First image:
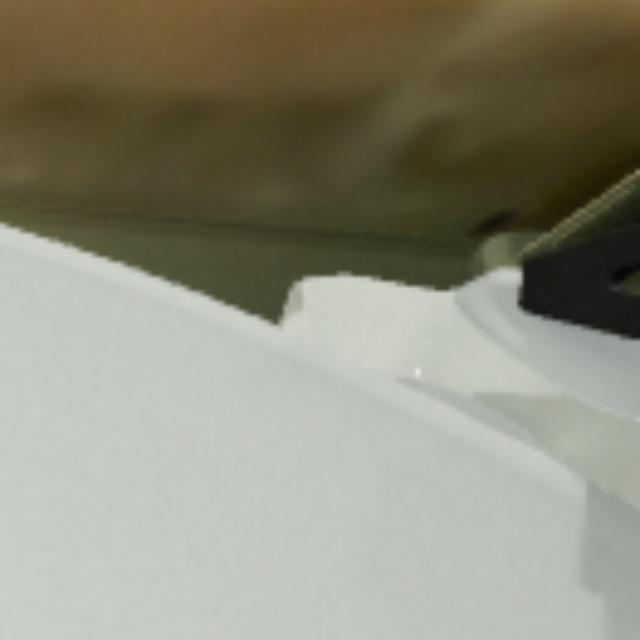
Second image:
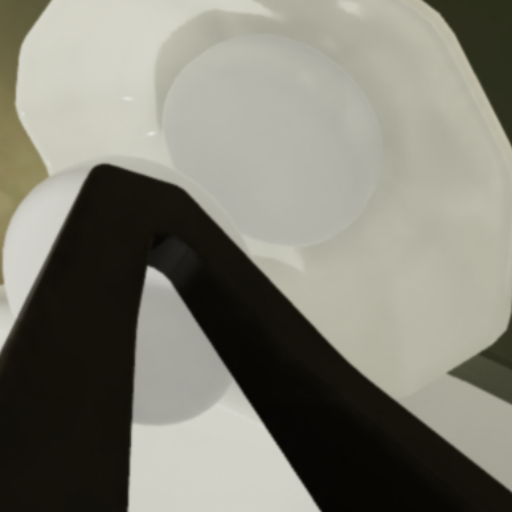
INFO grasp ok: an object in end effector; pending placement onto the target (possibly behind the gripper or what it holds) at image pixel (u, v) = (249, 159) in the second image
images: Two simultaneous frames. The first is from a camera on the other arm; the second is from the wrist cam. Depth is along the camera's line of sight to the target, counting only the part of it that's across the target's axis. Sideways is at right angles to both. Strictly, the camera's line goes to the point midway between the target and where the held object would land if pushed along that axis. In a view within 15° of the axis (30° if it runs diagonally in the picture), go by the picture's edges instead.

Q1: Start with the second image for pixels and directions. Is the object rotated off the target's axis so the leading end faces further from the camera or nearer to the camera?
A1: Further
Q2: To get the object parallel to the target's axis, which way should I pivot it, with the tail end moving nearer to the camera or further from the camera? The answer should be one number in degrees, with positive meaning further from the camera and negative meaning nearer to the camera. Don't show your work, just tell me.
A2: 16
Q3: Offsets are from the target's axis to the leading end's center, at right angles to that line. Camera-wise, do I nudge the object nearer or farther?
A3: nearer
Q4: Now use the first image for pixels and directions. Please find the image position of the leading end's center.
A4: x=540, y=356
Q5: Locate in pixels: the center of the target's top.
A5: x=457, y=428
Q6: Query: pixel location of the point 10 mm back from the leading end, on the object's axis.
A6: x=590, y=333
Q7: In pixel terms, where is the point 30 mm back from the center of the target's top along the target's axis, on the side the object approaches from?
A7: x=568, y=362
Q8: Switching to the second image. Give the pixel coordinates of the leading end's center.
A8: x=142, y=271
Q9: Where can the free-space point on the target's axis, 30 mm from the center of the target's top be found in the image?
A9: x=164, y=247
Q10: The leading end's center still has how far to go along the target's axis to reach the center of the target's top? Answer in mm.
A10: 31.1 mm
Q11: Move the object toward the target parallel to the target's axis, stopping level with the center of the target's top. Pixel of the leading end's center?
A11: x=229, y=180
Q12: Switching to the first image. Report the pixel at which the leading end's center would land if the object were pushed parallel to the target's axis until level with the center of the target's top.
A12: x=427, y=424
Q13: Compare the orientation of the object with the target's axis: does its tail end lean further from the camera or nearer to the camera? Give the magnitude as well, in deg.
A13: 14 degrees further
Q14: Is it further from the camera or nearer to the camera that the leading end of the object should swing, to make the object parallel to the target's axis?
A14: Further
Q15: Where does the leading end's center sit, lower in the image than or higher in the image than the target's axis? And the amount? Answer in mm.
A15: 4.1 mm higher
